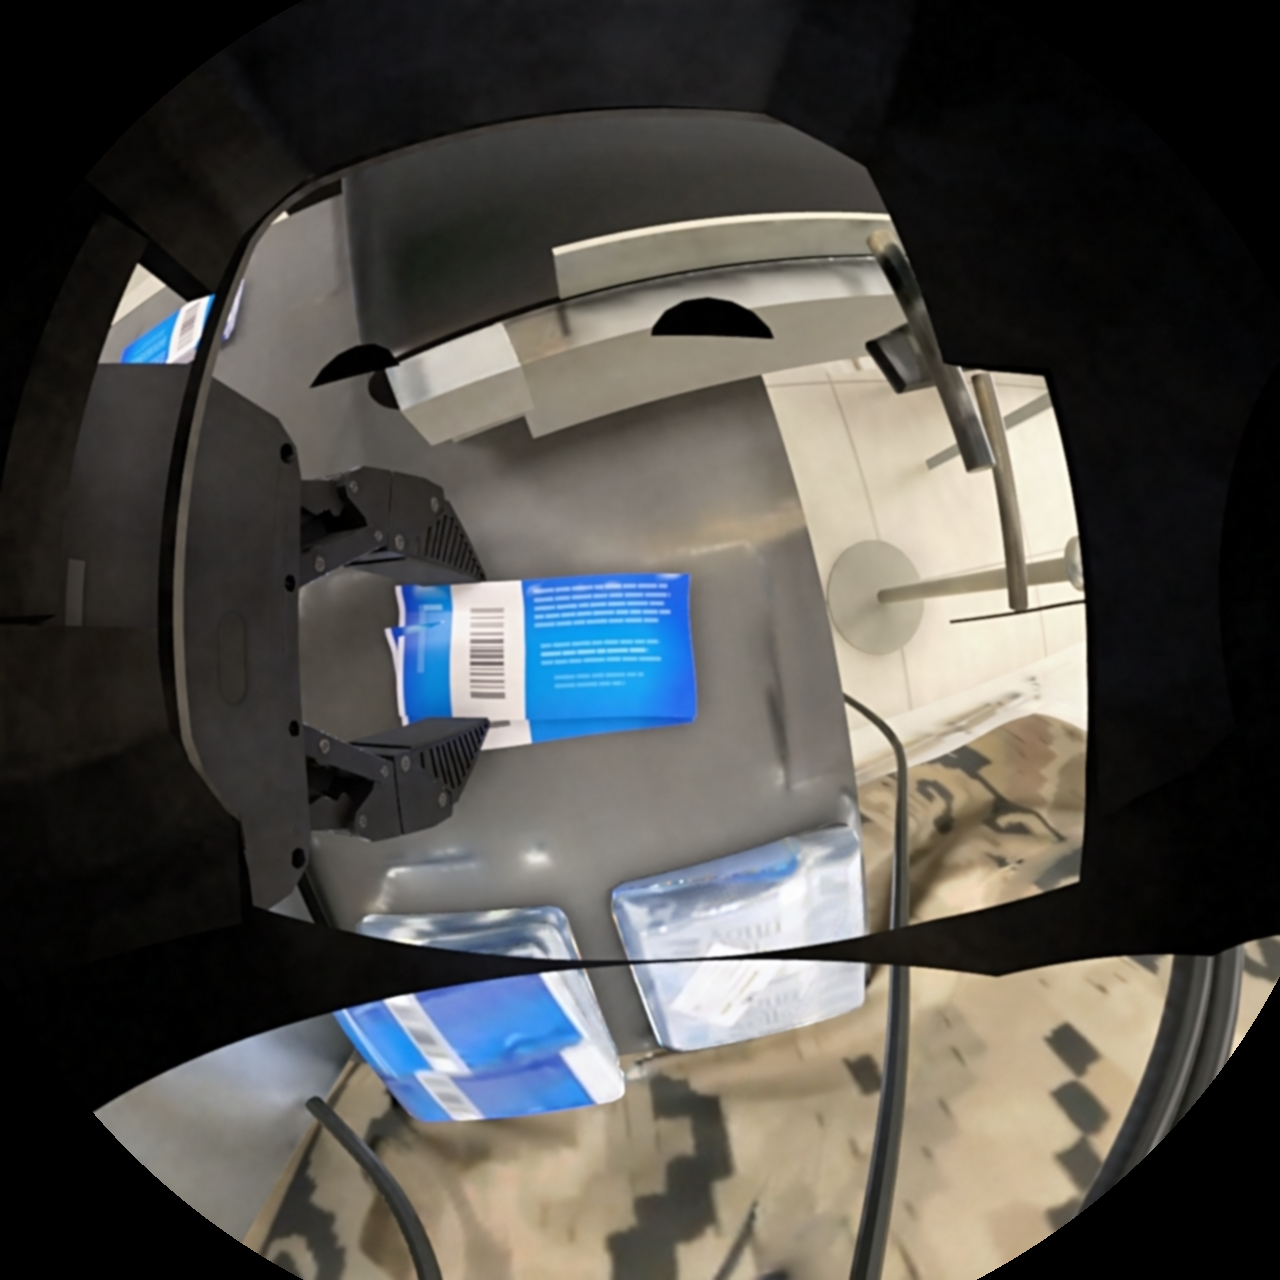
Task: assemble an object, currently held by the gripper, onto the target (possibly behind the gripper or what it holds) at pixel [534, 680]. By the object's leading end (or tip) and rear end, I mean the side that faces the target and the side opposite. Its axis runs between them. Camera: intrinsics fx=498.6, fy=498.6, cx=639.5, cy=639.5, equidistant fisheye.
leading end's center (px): (535, 658)
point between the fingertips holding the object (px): (461, 651)
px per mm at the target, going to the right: 2.4
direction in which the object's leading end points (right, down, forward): [0.03, 0.00, 1.00]
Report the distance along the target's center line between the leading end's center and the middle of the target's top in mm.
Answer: Unclear from nearly end-on: about 1 to 22 mm. A look from the side would settle it.
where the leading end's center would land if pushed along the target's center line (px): (537, 657)
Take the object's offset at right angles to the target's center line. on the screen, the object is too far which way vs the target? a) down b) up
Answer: b
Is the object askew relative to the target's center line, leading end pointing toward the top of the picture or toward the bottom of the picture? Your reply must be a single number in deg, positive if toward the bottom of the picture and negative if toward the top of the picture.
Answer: 0
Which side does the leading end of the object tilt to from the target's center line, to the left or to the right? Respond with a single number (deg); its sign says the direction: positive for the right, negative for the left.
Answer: +5
